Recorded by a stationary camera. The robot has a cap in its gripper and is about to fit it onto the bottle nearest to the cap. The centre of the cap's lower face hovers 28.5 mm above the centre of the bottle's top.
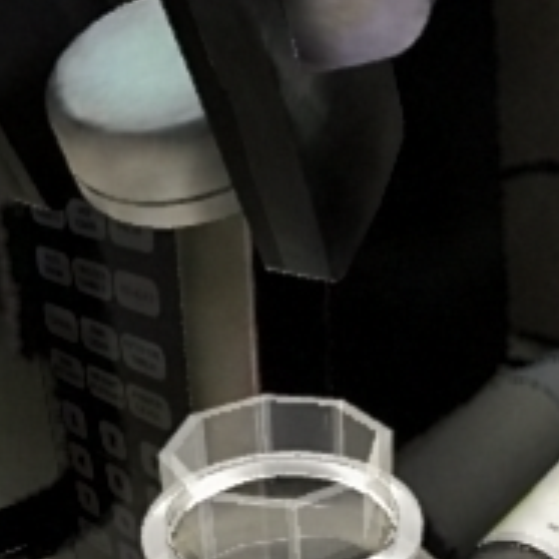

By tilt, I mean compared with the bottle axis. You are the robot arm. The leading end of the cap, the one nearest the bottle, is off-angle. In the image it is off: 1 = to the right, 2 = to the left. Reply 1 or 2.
1

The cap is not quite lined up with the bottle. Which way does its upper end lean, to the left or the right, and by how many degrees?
To the left, 12°

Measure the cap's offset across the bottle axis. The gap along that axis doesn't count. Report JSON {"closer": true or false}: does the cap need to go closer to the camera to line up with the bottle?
{"closer": true}

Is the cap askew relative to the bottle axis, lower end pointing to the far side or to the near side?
far side

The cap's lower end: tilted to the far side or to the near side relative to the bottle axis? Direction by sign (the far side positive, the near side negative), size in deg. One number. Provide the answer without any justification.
+30
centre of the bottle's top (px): [275, 443]
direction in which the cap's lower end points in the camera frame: [0.22, 0.75, 0.63]
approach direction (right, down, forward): [0.05, 0.99, 0.15]
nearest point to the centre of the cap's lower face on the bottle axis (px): [259, 159]
